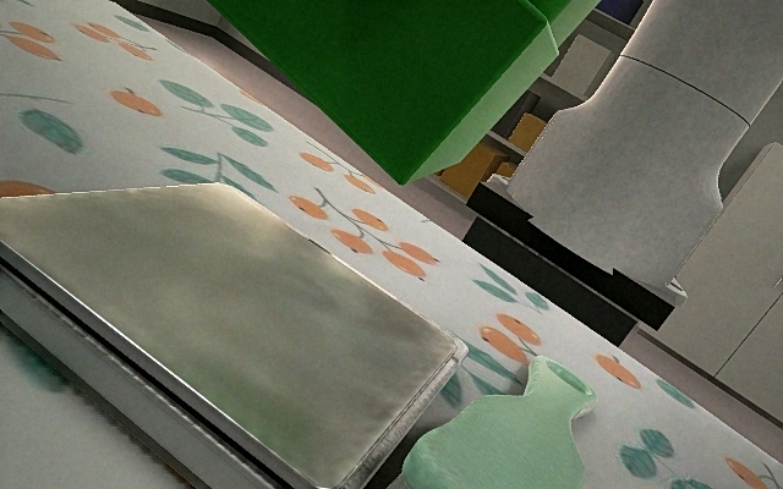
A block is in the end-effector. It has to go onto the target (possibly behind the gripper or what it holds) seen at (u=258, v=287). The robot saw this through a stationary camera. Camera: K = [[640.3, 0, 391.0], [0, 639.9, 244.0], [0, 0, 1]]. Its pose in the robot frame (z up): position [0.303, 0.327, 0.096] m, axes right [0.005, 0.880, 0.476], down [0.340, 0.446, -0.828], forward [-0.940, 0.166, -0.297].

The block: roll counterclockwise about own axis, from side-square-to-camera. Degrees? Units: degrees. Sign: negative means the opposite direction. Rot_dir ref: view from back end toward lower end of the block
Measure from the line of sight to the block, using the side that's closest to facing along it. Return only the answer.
-17.4
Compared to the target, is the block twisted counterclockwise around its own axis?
Yes
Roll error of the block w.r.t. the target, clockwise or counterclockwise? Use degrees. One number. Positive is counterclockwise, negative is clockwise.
+4.2
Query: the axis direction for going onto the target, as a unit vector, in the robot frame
[0.00, 0.00, -1.00]
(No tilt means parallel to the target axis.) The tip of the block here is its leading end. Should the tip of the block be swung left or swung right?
It should be swung right.
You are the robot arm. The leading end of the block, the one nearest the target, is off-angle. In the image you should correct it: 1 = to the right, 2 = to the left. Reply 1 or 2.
1
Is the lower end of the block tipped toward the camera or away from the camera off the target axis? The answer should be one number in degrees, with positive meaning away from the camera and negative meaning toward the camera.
+4.6
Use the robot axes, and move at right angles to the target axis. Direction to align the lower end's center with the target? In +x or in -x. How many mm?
0 mm
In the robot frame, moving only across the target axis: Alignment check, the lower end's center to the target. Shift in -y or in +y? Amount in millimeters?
+y, 5 mm
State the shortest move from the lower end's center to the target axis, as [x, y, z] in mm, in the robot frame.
[0.5, 4.7, 0.0]
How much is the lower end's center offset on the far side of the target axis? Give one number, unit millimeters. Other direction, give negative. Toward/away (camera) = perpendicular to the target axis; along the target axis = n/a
0
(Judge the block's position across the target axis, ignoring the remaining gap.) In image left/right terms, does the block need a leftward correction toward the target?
No
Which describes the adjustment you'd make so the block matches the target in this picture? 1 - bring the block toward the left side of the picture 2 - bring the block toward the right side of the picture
2
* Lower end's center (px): (340, 81)
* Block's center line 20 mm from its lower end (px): (394, 12)
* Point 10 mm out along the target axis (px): (274, 255)
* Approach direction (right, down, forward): [-0.48, 0.83, 0.30]
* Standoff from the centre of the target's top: 57 mm
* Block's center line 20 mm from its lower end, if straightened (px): (380, 1)
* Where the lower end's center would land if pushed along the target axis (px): (241, 278)
